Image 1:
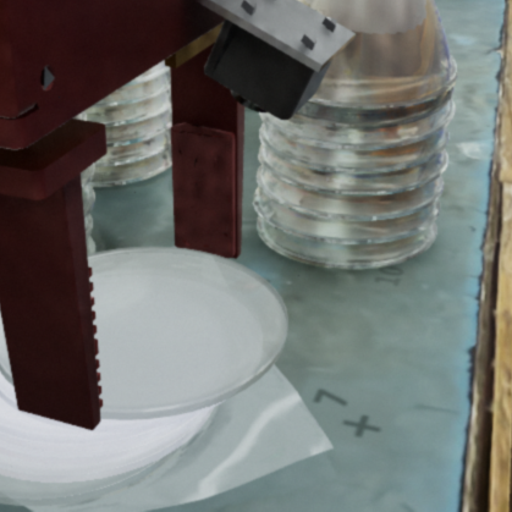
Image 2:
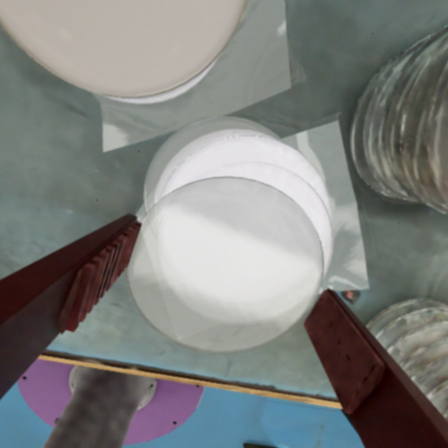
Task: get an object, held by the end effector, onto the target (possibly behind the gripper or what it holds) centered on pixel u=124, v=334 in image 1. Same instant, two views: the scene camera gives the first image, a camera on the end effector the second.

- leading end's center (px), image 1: (140, 325)
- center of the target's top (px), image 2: (247, 251)
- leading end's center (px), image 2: (226, 273)
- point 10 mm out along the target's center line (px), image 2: (249, 260)
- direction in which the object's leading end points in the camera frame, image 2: [-0.06, -0.31, 0.95]
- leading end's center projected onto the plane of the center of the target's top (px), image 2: (226, 264)
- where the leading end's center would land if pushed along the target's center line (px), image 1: (142, 353)

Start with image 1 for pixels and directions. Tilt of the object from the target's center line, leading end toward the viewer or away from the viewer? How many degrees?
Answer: away, 1°

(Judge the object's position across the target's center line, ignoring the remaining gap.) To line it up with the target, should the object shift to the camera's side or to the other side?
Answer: the other side

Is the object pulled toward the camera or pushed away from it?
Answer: pulled

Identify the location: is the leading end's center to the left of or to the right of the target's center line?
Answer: right
